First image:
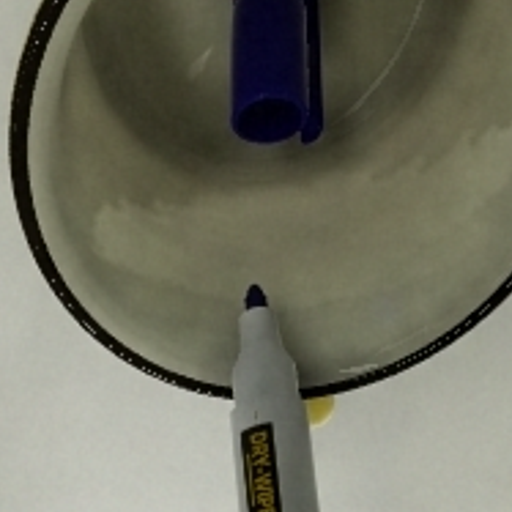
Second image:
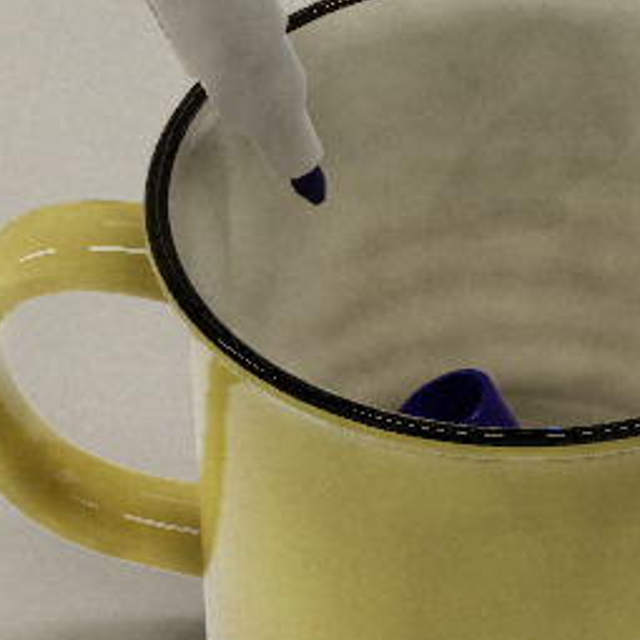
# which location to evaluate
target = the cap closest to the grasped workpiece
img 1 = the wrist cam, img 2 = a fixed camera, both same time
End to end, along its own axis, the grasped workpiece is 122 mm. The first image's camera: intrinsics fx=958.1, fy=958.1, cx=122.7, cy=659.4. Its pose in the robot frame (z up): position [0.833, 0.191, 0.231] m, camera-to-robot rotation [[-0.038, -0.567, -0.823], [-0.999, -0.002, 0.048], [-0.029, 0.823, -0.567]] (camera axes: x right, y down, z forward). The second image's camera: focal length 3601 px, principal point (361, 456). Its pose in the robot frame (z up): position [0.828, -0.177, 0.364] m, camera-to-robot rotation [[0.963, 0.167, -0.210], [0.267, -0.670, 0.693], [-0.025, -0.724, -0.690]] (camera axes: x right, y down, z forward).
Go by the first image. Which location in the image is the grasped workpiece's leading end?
(254, 284)

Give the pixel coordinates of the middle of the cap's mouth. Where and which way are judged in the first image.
(269, 120)

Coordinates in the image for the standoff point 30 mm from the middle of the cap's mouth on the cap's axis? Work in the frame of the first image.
(270, 261)

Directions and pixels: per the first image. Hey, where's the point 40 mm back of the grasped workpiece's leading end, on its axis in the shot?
(274, 468)

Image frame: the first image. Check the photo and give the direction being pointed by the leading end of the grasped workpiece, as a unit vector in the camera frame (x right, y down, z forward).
[-0.06, -0.97, 0.24]

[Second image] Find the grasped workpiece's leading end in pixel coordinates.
(320, 202)

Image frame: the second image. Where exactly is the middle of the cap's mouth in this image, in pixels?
(440, 407)

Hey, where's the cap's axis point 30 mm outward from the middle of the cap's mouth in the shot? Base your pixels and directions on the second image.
(331, 243)

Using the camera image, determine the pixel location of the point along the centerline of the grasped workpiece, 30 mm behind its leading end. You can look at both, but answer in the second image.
(228, 31)

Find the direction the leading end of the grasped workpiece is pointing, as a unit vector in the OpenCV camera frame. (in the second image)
[0.38, 0.68, 0.62]

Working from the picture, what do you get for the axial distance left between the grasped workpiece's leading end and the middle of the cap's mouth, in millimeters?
35 mm

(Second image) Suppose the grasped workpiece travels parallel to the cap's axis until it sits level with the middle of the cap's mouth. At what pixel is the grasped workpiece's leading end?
(445, 391)

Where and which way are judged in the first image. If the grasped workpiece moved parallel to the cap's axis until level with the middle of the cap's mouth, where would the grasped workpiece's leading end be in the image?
(252, 121)

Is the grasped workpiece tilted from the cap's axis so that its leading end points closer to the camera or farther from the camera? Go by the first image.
Farther

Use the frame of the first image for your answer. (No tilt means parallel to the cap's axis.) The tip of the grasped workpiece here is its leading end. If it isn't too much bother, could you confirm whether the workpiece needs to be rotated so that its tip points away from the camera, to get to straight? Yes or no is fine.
No

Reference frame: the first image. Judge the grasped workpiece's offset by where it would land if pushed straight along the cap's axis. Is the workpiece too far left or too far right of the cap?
left

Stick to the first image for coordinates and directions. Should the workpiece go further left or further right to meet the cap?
right

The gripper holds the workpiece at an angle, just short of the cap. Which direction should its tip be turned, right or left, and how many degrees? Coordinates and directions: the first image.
Right, 5 degrees

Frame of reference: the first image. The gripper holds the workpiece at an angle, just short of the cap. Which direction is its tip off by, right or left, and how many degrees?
Left, 5 degrees

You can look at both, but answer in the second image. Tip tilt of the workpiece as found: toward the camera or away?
As found, the tip is tilted 8° away from the camera.

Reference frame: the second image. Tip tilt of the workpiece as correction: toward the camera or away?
As correction, the tip should be tilted 8° toward the camera.
